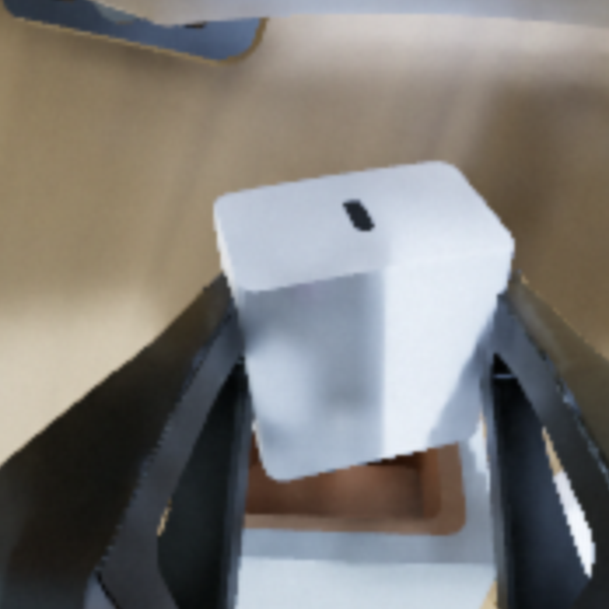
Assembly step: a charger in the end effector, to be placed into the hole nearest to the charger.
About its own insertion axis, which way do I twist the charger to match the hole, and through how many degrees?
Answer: Clockwise, through 16 degrees.

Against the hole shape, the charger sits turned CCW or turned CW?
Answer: CCW

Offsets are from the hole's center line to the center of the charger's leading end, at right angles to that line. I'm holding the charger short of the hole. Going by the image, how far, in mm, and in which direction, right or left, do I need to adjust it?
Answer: 4.2 mm, left

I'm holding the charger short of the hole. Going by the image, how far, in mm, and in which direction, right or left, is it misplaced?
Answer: 4.2 mm, right

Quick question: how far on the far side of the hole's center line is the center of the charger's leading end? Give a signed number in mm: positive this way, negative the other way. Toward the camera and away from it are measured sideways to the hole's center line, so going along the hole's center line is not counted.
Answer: -2.2

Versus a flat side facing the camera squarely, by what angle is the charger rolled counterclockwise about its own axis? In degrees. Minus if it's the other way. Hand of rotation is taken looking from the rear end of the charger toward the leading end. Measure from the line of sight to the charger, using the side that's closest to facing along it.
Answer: 17

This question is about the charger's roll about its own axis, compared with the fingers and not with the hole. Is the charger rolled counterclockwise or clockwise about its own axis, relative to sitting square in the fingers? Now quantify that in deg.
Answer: counterclockwise, 17°

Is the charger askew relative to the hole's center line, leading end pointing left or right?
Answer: right

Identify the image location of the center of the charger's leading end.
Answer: (357, 459)

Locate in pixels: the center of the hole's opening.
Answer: (337, 458)

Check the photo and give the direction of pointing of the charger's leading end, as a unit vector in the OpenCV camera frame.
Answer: [0.07, 0.58, 0.81]

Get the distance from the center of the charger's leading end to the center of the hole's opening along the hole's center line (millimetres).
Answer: 3.3 mm

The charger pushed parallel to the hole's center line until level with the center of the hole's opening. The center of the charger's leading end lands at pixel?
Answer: (356, 468)

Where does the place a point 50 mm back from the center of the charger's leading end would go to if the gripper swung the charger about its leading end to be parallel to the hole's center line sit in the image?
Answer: (376, 262)
